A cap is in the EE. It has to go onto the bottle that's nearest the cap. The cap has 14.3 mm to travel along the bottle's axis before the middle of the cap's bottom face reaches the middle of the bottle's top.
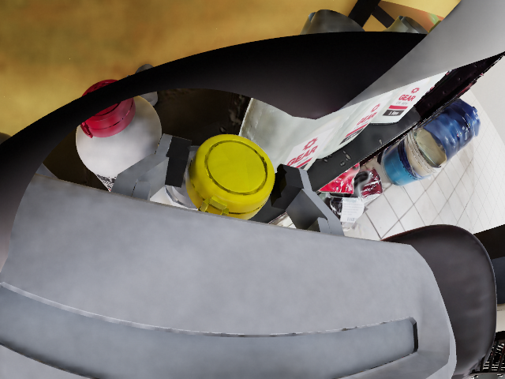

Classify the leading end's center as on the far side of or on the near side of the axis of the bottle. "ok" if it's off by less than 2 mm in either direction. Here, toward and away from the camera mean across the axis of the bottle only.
near side
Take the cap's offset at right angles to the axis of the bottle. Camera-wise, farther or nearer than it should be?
Nearer
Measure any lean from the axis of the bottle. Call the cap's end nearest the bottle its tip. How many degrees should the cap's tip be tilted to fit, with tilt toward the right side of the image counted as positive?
8°
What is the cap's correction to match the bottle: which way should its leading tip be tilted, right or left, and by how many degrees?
Right, 8 degrees
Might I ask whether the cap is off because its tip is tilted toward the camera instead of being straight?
Yes
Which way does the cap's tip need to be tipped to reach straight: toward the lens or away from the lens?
Away from the lens, by 11°.
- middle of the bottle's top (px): (196, 173)
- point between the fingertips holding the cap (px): (233, 159)
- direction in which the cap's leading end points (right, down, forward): [-0.36, 0.48, 0.80]
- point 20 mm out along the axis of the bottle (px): (196, 158)
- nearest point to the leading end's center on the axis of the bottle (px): (196, 163)
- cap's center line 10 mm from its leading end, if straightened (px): (228, 178)
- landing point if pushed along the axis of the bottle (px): (222, 194)
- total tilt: 13°
